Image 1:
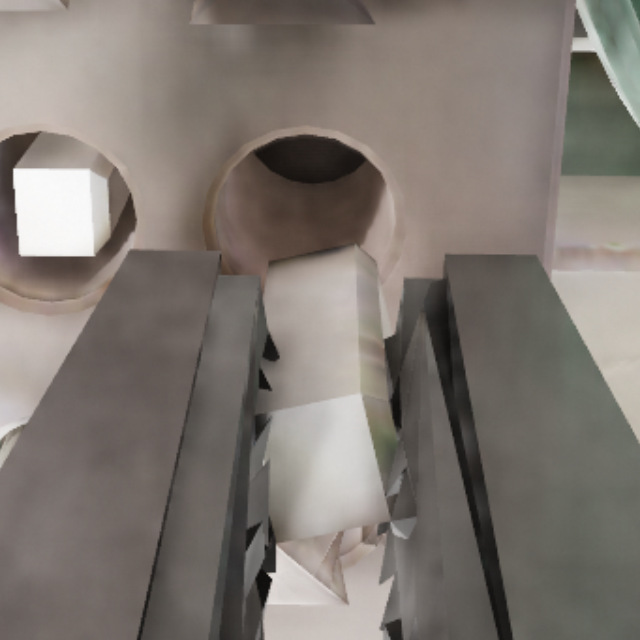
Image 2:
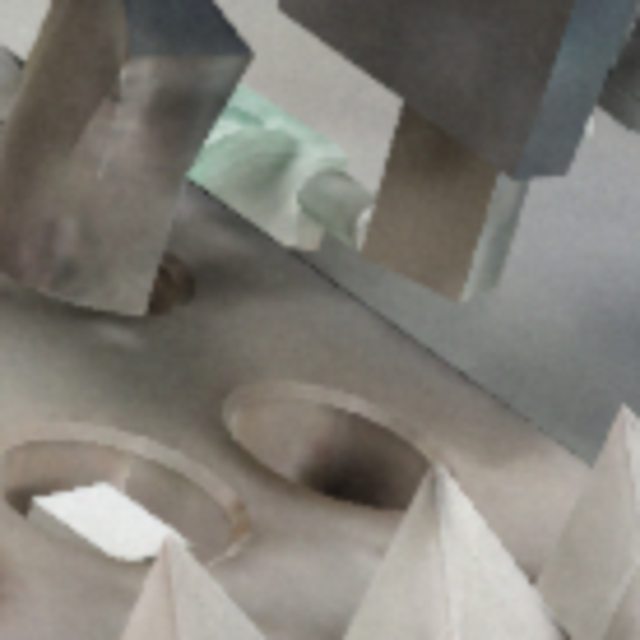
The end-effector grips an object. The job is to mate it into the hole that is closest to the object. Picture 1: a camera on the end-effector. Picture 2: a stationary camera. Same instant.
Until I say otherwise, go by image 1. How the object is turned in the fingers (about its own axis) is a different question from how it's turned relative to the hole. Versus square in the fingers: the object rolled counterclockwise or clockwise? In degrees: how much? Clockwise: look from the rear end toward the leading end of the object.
counterclockwise, 14 degrees

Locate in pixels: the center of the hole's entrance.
[304, 224]

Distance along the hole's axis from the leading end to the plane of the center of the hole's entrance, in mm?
12.0 mm

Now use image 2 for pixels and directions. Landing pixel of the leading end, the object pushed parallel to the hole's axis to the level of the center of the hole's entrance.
[370, 444]

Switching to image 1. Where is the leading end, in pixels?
[331, 299]

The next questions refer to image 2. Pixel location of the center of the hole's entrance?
[342, 445]

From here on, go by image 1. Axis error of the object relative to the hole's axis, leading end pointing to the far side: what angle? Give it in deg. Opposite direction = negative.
4

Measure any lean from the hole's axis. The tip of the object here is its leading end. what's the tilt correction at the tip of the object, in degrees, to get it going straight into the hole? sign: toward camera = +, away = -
+4°

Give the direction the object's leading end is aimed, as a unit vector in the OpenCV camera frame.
[0.03, -0.33, 0.94]

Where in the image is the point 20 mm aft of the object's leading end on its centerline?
[329, 434]

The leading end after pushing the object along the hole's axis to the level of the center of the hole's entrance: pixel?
[332, 232]

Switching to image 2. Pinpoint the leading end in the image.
[434, 269]

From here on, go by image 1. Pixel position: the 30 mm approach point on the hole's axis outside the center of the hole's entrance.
[290, 433]

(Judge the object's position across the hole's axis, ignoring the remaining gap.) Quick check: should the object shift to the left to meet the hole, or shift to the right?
It should shift to the left.

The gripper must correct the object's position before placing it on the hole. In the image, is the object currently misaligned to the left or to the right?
To the right

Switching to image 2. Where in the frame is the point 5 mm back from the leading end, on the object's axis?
[457, 189]

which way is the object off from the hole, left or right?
right

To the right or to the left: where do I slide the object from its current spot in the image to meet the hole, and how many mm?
To the left, 1.4 mm

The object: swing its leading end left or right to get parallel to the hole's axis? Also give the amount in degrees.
left, 3 degrees

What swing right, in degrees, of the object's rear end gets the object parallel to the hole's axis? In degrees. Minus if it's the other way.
3
